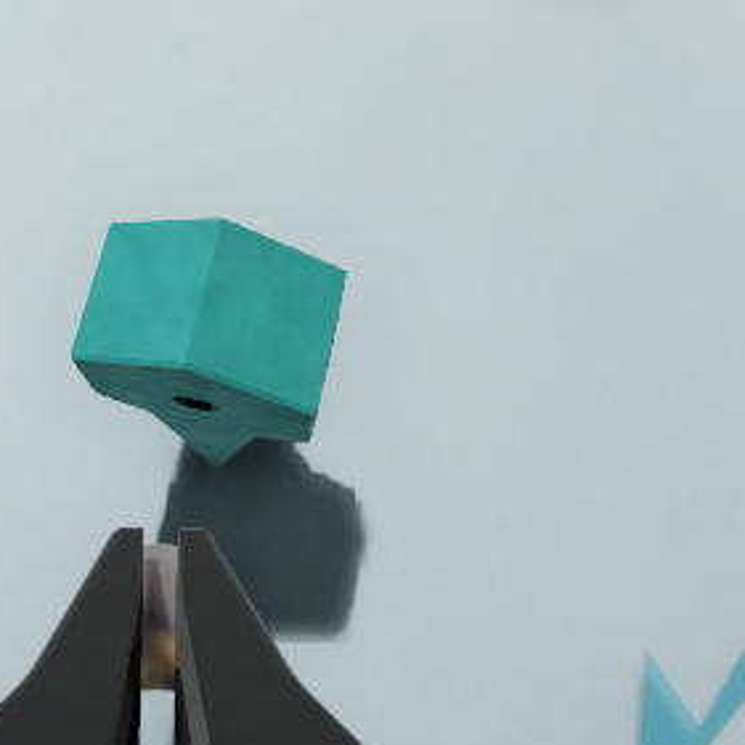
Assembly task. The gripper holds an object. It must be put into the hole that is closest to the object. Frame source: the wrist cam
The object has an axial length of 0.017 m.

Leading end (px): [160, 548]
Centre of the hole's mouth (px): [195, 404]
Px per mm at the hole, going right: 8.9
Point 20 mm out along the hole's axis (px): [147, 575]
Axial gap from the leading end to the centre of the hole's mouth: 16.3 mm
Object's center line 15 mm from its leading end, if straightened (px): [125, 670]
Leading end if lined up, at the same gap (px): [156, 543]
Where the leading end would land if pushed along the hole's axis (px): [197, 416]
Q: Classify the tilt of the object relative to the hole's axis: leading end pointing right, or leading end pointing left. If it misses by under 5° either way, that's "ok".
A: Left
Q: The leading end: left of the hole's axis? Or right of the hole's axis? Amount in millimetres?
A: Right, 0.5 mm
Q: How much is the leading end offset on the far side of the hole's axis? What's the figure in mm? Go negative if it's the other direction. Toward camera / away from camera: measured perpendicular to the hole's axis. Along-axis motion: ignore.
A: 6.8
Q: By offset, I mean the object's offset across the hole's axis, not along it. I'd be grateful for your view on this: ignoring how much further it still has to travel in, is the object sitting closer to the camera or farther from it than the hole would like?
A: farther
